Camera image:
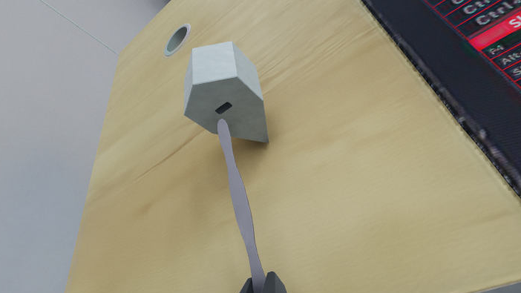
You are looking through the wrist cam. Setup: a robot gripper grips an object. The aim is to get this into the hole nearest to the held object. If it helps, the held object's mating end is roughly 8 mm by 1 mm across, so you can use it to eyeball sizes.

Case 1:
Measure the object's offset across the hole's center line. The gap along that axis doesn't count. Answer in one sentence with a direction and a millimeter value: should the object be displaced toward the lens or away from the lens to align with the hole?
It should be displaced 9 mm away from the lens.
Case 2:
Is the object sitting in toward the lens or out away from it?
in
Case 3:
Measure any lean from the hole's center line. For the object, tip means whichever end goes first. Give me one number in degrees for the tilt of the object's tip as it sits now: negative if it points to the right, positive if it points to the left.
+7°
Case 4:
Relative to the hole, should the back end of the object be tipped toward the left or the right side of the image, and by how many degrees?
Toward the left side, 7 degrees
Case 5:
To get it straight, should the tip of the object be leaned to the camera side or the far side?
Lean it 9° to the far side.
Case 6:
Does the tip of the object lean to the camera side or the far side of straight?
It leans to the camera side, by 9°.
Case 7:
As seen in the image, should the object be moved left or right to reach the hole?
Right
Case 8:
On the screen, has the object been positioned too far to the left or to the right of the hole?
It has been positioned too far to the left.
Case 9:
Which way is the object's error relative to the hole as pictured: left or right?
Left
